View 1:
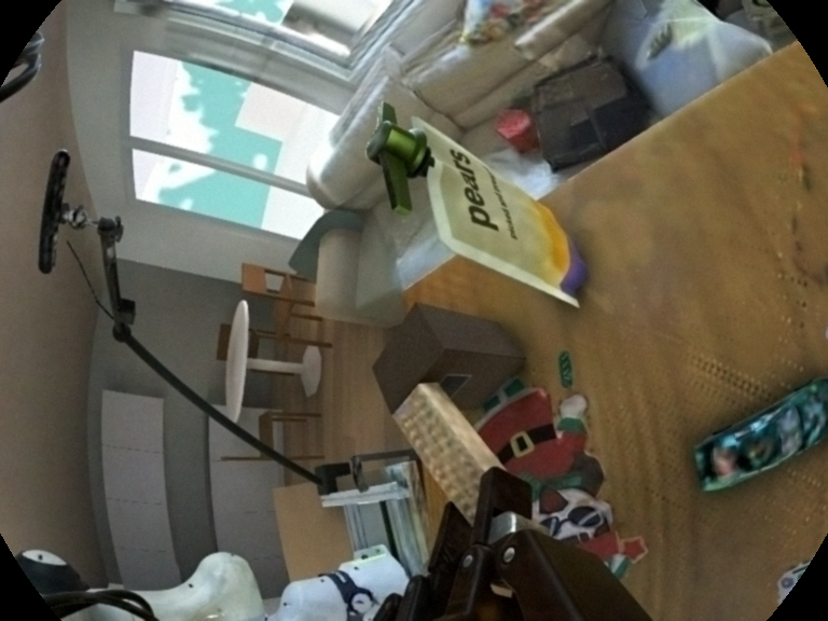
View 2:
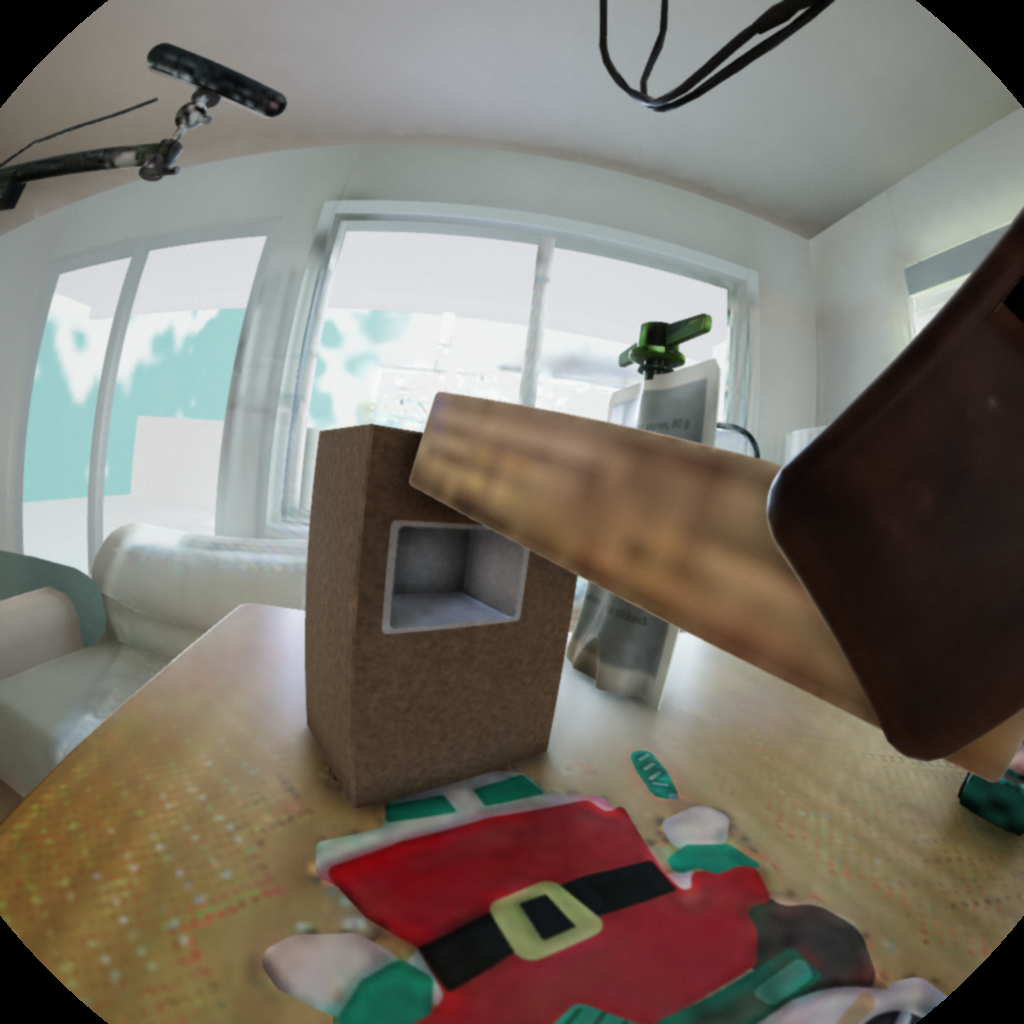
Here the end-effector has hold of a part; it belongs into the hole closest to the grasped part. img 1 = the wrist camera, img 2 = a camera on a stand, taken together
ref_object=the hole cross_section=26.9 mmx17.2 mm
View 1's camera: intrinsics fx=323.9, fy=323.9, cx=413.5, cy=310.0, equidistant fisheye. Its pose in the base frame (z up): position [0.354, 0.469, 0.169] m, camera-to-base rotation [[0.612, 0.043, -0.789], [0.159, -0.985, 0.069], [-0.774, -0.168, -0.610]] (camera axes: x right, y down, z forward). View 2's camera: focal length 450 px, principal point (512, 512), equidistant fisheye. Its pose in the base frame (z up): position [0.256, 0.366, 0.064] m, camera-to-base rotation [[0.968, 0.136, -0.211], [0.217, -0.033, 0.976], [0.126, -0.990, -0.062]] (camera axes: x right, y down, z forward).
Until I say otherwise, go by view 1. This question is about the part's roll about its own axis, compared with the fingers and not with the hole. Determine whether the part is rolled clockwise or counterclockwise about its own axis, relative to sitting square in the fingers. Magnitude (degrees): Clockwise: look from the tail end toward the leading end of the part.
clockwise, 6°
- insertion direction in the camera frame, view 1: [-0.38, -0.65, 0.66]
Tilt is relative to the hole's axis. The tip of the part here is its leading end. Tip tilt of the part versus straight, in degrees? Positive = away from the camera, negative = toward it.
-6°
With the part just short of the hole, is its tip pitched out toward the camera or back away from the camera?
Out toward the camera
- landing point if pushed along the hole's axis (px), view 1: (411, 393)
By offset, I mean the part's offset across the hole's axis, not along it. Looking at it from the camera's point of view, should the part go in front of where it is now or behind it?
behind
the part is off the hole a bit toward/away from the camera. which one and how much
toward, 15.2 mm
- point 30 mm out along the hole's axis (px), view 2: (591, 632)
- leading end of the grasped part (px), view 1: (414, 399)
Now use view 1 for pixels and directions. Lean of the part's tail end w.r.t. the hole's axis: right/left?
right
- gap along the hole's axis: 3.3 mm
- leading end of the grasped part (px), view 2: (482, 453)
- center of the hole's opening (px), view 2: (463, 577)
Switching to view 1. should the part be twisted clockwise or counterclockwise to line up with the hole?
counterclockwise
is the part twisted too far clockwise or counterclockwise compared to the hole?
clockwise
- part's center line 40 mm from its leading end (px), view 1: (462, 464)
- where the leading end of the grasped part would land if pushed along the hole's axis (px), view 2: (471, 453)
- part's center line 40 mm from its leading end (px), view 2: (704, 534)
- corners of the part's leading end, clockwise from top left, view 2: (434, 389), (545, 429), (521, 506), (406, 484)
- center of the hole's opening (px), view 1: (444, 392)
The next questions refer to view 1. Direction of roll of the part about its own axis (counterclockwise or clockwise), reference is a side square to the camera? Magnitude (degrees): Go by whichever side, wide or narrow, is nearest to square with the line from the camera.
counterclockwise, 36°
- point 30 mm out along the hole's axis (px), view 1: (470, 439)
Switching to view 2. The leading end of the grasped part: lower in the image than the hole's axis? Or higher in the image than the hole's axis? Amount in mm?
higher, 21.1 mm
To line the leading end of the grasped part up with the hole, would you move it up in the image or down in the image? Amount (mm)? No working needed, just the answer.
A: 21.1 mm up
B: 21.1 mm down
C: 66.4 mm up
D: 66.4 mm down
B
